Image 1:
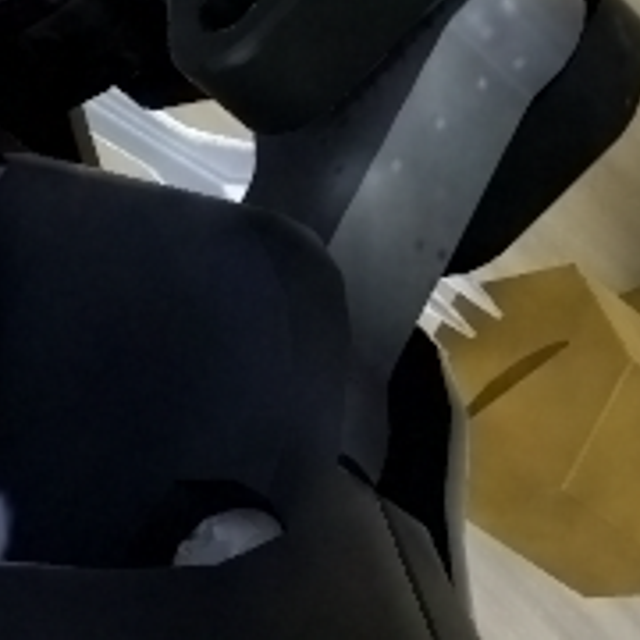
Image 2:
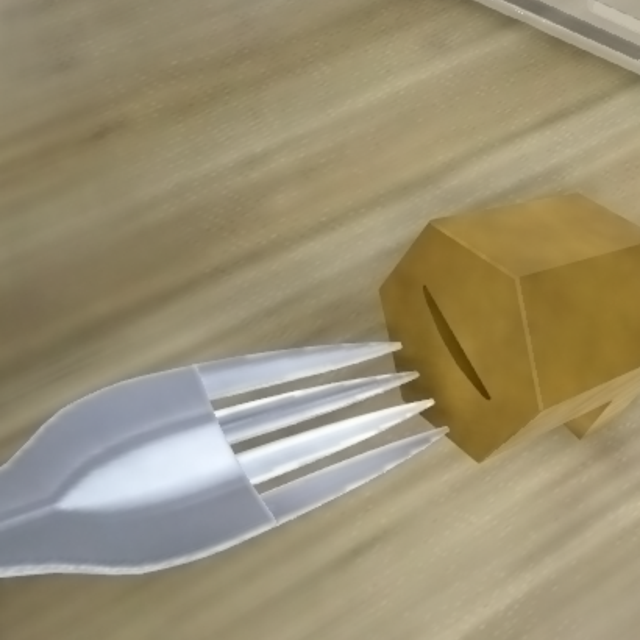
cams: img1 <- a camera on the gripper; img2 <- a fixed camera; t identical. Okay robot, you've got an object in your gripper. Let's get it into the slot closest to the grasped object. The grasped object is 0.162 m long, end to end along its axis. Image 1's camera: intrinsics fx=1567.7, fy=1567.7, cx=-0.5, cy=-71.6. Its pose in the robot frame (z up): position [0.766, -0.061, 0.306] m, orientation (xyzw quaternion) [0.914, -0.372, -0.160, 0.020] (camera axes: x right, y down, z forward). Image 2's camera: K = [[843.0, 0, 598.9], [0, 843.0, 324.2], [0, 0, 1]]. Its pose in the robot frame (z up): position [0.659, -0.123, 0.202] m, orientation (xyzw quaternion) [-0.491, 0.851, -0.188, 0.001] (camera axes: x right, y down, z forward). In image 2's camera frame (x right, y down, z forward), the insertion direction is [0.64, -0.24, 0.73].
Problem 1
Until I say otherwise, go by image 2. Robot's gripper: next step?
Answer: Swing the object's back end 3° away from the camera, pivoting on its leading end. Move the object 5.2 mm up in the image and 6.0 mm toward the camera. Then guide it straight in.
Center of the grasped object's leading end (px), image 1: (460, 347)
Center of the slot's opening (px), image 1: (507, 379)
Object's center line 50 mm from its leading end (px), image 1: (260, 207)
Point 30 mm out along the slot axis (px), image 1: (385, 290)
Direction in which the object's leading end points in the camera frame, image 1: [0.72, 0.53, 0.45]
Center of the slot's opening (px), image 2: (453, 345)
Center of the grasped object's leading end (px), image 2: (426, 386)
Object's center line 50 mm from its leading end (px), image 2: (126, 484)
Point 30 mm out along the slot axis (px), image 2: (294, 397)
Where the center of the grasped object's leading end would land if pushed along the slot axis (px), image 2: (443, 380)
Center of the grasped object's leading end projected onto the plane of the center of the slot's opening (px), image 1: (475, 358)
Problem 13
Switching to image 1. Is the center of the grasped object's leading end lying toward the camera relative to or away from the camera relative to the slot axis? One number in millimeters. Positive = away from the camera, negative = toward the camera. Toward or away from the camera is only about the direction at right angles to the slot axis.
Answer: 7.9
